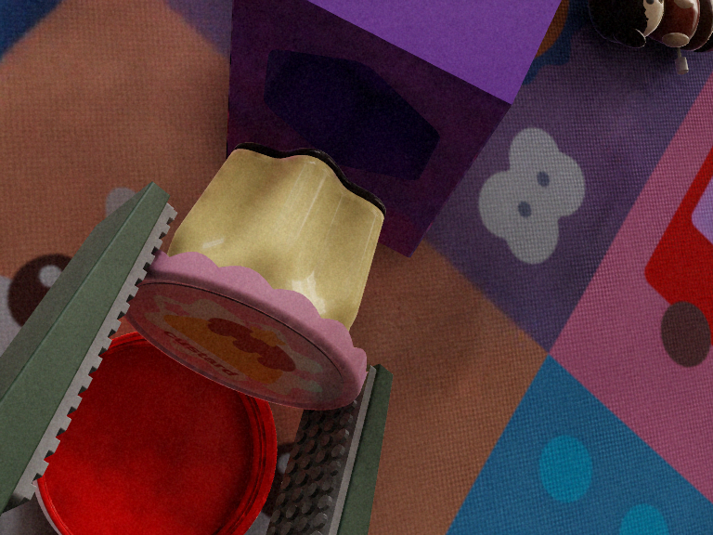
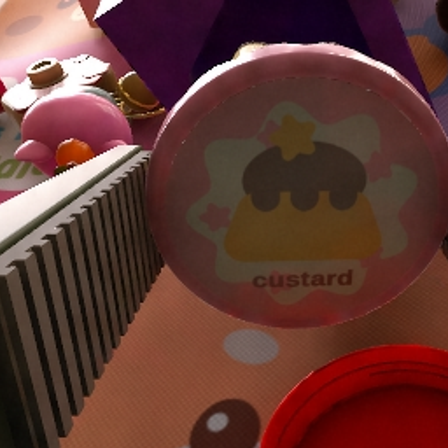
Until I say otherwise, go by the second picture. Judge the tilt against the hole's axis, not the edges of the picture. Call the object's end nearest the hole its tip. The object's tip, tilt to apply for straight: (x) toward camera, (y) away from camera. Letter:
x

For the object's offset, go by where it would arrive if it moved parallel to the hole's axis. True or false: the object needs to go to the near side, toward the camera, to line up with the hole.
False

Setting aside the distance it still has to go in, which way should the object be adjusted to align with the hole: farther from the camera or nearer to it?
Farther
